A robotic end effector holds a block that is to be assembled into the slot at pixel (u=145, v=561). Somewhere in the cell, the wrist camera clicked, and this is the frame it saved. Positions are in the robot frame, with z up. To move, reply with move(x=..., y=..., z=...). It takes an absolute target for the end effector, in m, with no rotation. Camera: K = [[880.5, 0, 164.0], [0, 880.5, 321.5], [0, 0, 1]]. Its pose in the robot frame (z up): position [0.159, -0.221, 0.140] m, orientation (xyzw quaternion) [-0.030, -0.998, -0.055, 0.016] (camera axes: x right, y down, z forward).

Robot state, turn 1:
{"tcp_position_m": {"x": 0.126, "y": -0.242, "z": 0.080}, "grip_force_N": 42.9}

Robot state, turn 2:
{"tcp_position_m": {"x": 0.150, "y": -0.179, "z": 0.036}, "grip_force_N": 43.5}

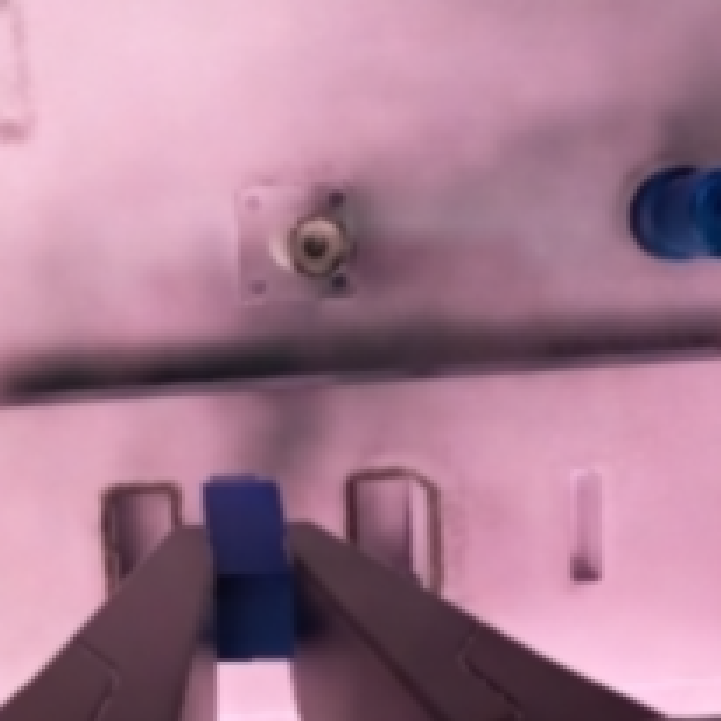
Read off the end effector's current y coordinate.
-0.179
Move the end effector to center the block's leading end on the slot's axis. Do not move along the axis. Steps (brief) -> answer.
Now at {"x": 0.150, "y": -0.179, "z": 0.036}
Move by {"x": 0.013, "y": 0.005, "z": 0.000}
x: 0.150 + 0.013 = 0.163
y: -0.179 + 0.005 = -0.174
z: 0.036 + 0.000 = 0.036
So: move(x=0.163, y=-0.174, z=0.036)
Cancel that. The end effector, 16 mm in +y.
move(x=0.150, y=-0.163, z=0.036)
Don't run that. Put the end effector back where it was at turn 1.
move(x=0.126, y=-0.242, z=0.080)
